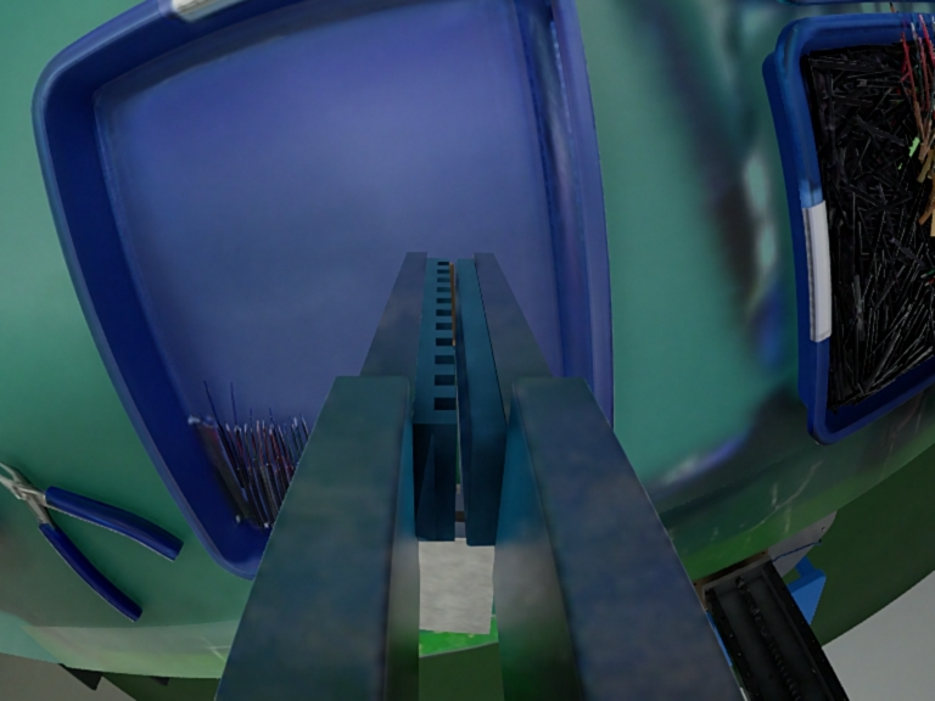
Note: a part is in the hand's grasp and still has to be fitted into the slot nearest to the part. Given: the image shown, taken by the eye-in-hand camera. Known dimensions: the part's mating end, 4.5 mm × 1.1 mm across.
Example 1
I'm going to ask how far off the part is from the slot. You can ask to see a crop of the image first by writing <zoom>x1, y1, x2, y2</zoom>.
<zoom>370, 430, 500, 560</zoom>
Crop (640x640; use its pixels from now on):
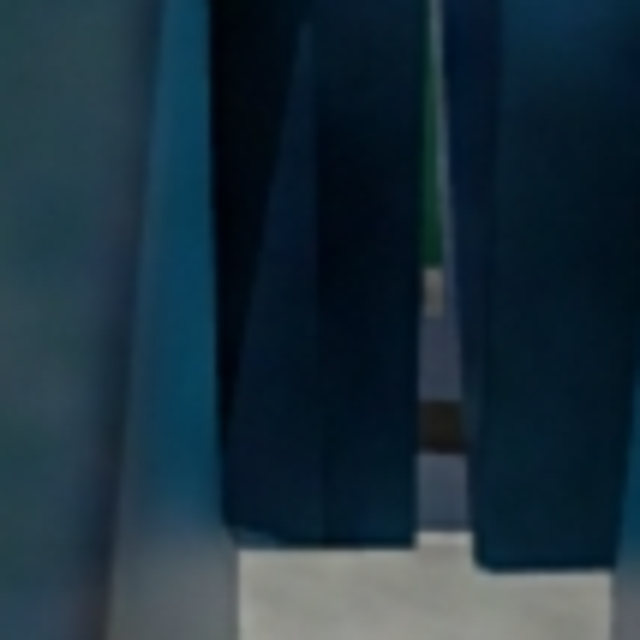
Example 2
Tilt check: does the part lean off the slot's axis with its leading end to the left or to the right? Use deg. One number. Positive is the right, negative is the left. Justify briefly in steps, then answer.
Leading end at [395, 307]
10 mm back along its center line: [392, 144]
If it were straight, that would be at [395, 140]
The difference has a component of 2.1 px to the left
At about 22.81 px/mm, that's 2.1 / 22.81 = 0.1 mm
Its rear end leans asin(0.1 / 10) = 1° that way, so its leading end points to the right
=> 1
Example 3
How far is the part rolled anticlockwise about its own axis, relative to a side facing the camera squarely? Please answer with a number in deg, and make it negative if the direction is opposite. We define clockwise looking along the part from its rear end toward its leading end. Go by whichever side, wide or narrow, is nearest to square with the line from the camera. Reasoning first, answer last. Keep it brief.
Across its leading end, its midline runs from [349, 299] to [442, 314]
Square to the camera, that would run from [348, 307] to [443, 306]
So it's rolled about 15° clockwise
=> -15
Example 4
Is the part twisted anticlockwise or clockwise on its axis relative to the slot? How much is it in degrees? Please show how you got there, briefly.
Across its leading end, its midline runs from [349, 299] to [442, 314]
Matched to the slot, that would run from [348, 304] to [443, 309]
So it's rolled about 9° clockwise
=> clockwise, 9°
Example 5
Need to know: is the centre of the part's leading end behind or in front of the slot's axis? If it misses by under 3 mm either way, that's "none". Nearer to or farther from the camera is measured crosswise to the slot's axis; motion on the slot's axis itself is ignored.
behind
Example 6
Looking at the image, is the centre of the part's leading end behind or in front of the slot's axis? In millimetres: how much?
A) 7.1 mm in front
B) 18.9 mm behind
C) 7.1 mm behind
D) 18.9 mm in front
C
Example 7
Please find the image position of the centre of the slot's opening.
[416, 425]
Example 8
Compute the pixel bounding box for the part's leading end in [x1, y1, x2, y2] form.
[349, 295, 443, 318]
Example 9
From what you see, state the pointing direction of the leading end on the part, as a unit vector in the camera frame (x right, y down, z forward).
[-0.01, 0.89, 0.45]
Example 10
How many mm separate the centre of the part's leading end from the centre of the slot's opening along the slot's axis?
0.7 mm
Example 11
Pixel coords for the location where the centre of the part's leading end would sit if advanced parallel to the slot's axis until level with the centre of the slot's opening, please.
[395, 317]
